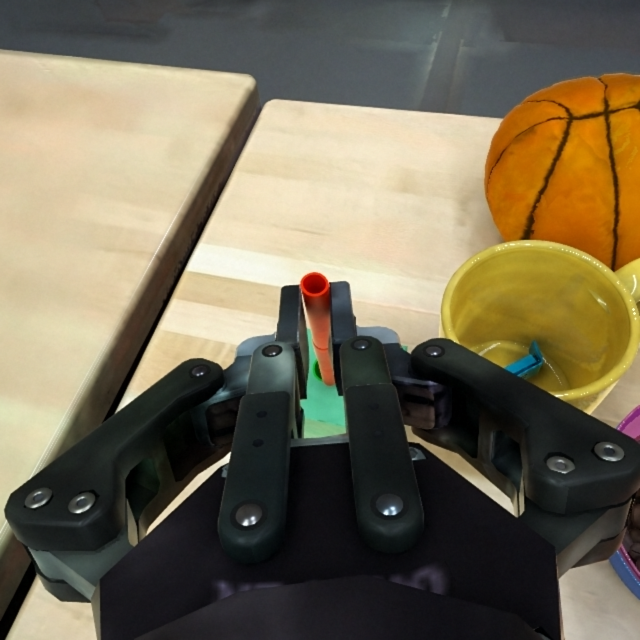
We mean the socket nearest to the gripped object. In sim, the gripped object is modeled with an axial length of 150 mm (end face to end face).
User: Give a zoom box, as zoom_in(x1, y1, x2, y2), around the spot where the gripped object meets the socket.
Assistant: zoom_in(280, 330, 390, 440)
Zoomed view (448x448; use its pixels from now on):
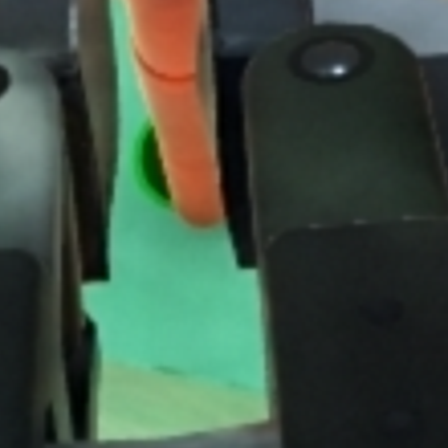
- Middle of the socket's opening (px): [193, 153]
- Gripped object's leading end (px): [204, 192]
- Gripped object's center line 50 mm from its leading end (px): [190, 109]
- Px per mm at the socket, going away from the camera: 6.3
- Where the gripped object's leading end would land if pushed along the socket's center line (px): [206, 199]
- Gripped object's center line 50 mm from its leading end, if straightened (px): [162, 9]
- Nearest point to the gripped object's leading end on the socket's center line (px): [191, 146]
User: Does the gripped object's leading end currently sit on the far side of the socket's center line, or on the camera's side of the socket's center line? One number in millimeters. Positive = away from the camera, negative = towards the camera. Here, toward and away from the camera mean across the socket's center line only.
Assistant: -7.4
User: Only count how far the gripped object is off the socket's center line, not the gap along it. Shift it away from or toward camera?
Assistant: Away
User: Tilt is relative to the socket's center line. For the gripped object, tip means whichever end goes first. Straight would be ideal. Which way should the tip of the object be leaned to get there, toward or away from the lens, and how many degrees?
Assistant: Toward the lens, 15°
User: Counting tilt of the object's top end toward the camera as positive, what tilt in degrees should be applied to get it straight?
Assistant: -15°
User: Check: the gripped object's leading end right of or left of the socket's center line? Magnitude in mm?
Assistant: Right, 0.3 mm
